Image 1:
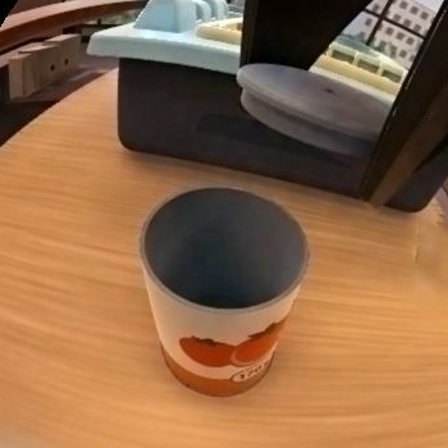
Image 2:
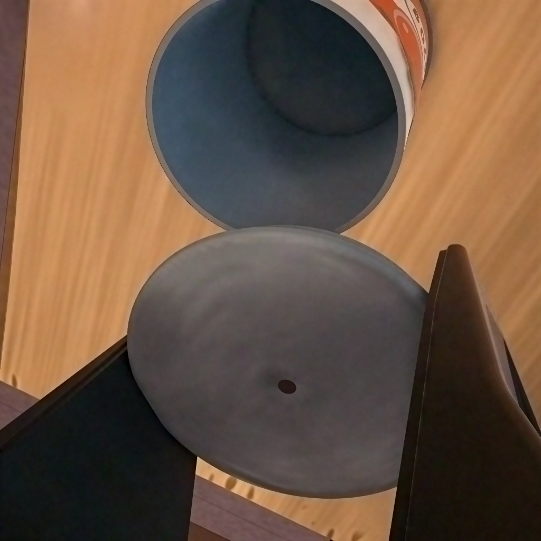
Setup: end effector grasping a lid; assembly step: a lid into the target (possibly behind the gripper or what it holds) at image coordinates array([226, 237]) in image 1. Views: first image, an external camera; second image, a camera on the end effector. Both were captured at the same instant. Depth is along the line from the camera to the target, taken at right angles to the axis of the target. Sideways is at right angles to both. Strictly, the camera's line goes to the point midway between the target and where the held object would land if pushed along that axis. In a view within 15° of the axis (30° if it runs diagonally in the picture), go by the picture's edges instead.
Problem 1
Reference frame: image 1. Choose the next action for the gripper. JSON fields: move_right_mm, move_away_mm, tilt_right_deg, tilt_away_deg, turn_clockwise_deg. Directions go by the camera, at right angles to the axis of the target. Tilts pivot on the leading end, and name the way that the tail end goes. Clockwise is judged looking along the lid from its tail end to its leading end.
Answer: {"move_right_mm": -14.6, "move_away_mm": -19.9, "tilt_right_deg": 0, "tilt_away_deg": -2, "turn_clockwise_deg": 0}
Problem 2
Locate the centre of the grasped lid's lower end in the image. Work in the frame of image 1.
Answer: x=319, y=117
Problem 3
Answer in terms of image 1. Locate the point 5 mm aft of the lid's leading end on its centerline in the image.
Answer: x=326, y=99
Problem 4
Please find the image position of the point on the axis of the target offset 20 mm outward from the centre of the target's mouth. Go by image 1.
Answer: x=237, y=169
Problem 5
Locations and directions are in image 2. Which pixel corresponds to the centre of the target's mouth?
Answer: x=269, y=128
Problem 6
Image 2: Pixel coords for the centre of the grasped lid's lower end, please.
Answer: x=298, y=351
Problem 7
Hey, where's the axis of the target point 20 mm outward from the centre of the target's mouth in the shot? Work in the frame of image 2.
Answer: x=231, y=176
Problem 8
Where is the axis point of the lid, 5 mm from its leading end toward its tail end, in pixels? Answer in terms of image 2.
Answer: x=291, y=375
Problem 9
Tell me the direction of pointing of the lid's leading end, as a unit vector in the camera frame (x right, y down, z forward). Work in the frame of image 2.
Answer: [0.24, -0.54, 0.81]
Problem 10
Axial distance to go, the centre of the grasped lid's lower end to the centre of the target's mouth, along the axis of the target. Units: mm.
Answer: 29.2 mm
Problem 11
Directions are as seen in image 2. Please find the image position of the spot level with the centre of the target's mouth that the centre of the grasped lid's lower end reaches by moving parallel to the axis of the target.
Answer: x=335, y=249
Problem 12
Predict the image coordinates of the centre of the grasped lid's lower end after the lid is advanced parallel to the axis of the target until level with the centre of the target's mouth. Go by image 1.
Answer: x=287, y=204
